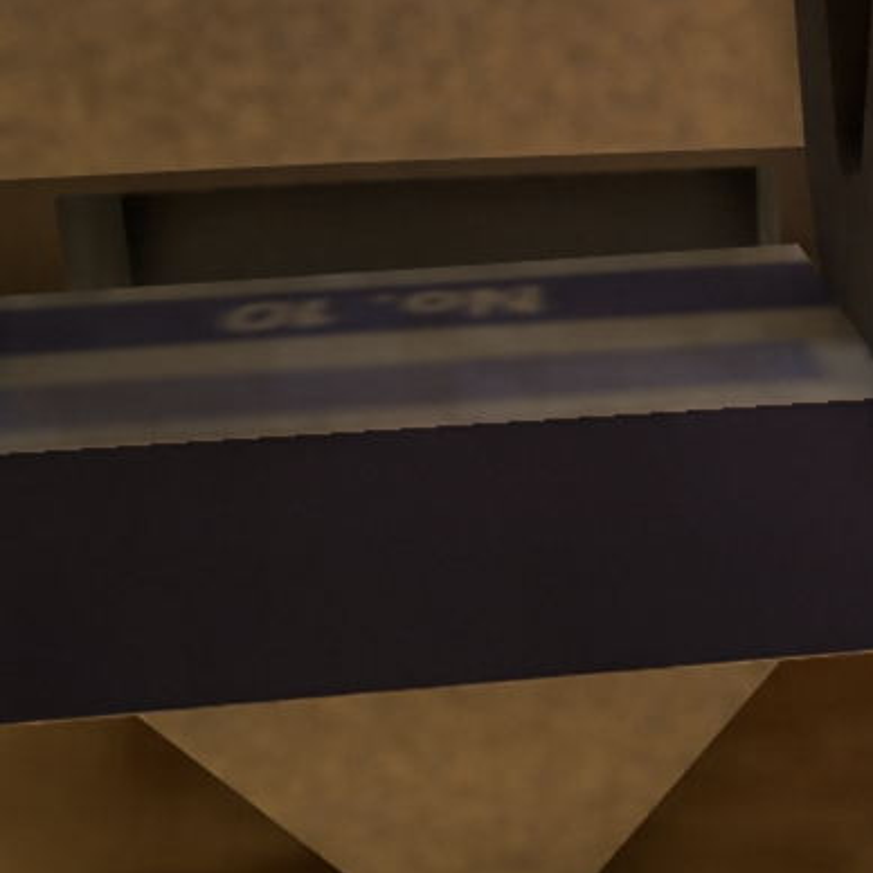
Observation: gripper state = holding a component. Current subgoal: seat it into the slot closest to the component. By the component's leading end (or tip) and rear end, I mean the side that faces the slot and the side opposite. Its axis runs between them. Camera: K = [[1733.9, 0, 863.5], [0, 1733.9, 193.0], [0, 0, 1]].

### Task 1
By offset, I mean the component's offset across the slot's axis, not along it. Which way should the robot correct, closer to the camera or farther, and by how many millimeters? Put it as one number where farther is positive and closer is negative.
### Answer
+3 mm

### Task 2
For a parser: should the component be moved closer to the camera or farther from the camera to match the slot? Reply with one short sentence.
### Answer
It should be moved farther from the camera.

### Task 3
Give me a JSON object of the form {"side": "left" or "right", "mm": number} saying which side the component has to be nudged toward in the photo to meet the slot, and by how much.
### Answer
{"side": "right", "mm": 1}

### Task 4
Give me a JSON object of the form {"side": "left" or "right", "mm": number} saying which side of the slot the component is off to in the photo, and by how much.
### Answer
{"side": "left", "mm": 1}

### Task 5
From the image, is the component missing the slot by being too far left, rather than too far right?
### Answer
Yes

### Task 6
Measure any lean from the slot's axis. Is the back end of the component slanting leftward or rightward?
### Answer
It slants leftward.

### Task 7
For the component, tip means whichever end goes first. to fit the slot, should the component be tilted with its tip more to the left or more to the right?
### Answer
left

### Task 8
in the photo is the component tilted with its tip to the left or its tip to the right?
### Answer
right

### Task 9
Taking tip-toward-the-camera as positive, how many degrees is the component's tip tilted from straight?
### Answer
-4 degrees

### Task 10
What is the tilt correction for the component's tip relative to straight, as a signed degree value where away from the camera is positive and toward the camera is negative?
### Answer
-4°
